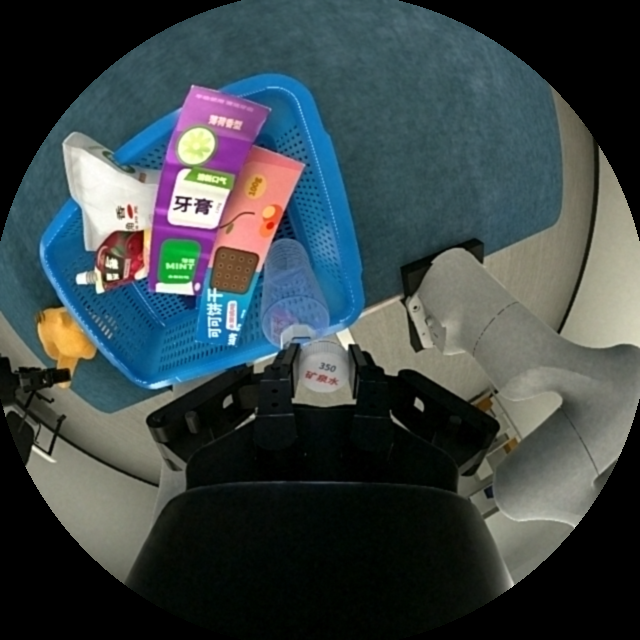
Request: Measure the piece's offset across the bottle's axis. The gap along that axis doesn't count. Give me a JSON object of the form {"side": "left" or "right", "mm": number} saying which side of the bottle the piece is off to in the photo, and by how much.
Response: {"side": "right", "mm": 14.7}
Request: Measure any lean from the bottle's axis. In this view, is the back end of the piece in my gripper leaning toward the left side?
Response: Yes
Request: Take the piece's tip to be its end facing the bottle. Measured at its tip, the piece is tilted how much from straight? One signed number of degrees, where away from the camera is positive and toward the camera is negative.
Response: +13°
